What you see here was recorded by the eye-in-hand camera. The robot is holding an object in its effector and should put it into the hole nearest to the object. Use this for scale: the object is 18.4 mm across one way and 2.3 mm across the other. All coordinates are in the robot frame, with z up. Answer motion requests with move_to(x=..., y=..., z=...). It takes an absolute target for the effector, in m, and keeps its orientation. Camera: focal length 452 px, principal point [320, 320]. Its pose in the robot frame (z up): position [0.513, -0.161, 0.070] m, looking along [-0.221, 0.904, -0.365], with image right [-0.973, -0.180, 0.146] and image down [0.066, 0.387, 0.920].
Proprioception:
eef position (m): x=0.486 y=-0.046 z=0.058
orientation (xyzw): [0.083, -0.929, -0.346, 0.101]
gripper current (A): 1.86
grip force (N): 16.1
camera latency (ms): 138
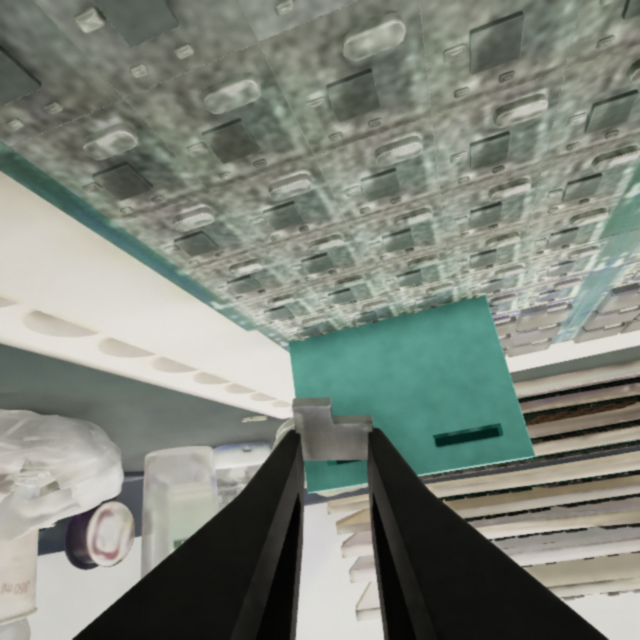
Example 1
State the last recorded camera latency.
138 ms

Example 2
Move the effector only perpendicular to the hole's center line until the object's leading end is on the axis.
move_to(x=0.486, y=-0.046, z=0.056)
